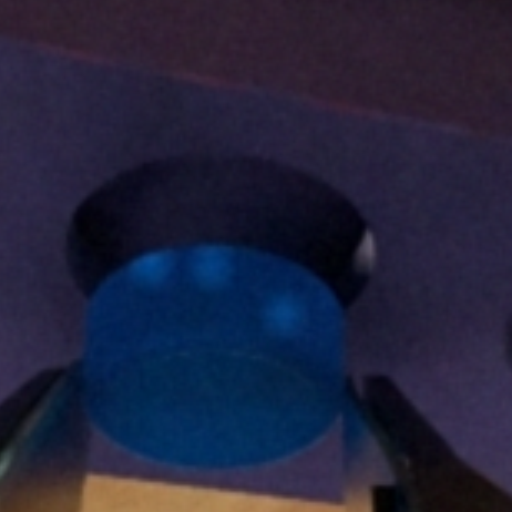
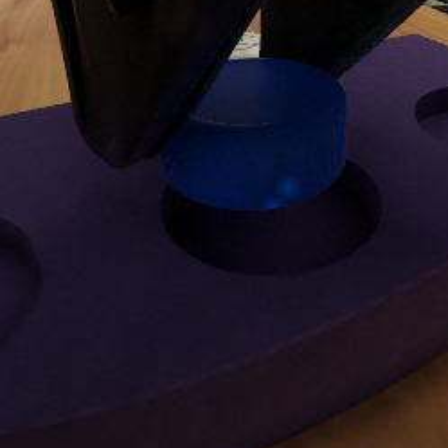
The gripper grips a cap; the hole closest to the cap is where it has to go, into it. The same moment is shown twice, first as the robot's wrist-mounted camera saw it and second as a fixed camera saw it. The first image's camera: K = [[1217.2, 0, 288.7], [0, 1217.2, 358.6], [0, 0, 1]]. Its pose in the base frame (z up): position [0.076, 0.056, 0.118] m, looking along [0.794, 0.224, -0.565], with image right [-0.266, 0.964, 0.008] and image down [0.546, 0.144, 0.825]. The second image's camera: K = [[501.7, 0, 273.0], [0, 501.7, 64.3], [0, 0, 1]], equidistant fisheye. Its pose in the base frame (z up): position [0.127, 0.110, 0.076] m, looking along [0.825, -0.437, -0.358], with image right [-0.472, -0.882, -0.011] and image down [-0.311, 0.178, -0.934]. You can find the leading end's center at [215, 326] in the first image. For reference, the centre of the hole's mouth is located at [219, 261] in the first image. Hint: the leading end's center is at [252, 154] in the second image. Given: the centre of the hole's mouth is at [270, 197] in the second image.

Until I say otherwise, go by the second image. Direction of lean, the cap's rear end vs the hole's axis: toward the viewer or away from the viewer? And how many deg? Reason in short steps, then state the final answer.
Leading end at [252, 154]
10 mm back along its center line: [250, 99]
If it were straight, that would be at [250, 99]
The difference has a component of 0.1 px toward the viewer
At about 2.71 px/mm, that's 0.1 / 2.71 = 0.0 mm
Its rear end leans asin(0.0 / 10) = 0° that way
Final answer: 0°
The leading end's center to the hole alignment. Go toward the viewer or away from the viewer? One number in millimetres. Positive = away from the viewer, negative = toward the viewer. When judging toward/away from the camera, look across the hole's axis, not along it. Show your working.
The second image: leading end at [252, 154], hole at [270, 197]
The first image: leading end at [215, 326], hole at [219, 261]
Let g be the gap along the axis, d the offset away from the second image's camera, and s the offset to the right in the second image
s ≈ -2.8 mm
In the second image it looks 7.1 mm out along the axis: 0.81 g + 0.59 d + 0.01 s = 7.1
In the first image it looks -0.3 mm across the axis (right is positive): -0.61 d - 0.79 s = -0.3
Solving: g = 5.8 mm, d = 4.1 mm
Final answer: -4.1
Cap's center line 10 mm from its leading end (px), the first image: [214, 397]
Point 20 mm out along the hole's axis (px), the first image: [215, 404]
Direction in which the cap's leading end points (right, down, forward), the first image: [-0.02, -0.83, 0.56]
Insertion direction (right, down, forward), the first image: [-0.01, -0.83, 0.57]
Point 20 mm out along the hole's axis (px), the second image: [269, 85]
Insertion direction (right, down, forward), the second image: [0.01, 0.93, 0.36]
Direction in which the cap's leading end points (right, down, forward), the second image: [0.02, 0.93, 0.36]
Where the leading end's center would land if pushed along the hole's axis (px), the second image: [253, 184]
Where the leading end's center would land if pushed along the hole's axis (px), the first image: [216, 286]
